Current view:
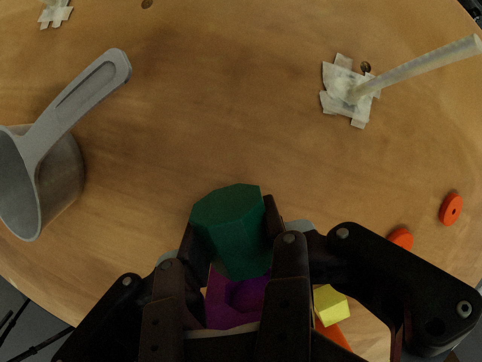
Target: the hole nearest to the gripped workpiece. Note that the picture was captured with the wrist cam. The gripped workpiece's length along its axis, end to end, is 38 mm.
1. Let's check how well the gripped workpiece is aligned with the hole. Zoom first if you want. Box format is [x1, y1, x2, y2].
[190, 140, 370, 320]
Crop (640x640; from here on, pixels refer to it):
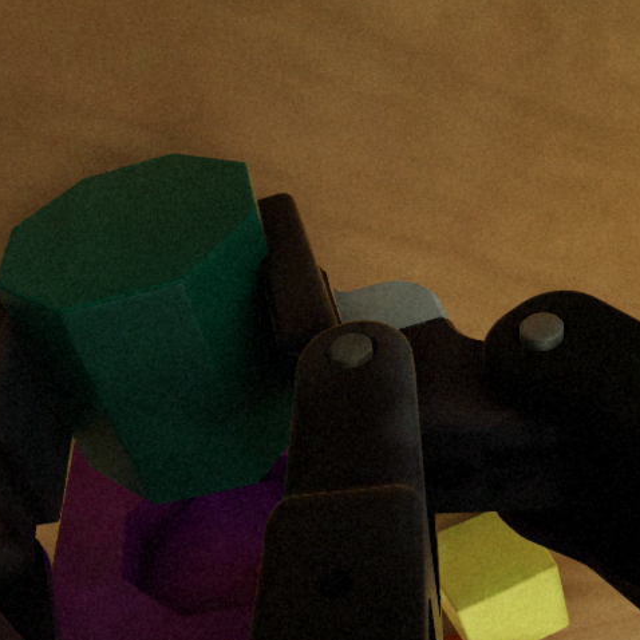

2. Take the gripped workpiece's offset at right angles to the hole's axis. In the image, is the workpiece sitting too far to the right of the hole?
Yes

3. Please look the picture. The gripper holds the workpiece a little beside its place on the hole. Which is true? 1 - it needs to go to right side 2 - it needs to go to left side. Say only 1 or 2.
2

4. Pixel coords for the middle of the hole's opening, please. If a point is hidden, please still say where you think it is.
(225, 524)

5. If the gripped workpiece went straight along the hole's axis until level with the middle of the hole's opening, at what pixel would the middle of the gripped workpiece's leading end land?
(238, 502)

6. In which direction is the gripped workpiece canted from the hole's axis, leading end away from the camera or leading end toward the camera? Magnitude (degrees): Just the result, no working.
away, 4°

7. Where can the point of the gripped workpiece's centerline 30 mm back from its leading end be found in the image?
(142, 266)

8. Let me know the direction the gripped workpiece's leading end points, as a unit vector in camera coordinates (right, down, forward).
[0.29, 0.88, 0.39]

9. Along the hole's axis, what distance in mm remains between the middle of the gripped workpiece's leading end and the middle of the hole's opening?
23.2 mm

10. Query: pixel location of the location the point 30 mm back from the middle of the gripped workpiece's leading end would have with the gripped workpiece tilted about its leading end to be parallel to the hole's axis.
(139, 259)

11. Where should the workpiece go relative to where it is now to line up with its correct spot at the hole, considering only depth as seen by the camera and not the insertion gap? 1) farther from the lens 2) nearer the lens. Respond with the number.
2

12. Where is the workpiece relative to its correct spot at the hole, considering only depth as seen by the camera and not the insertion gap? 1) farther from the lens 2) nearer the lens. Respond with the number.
1

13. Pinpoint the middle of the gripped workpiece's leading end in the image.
(200, 411)
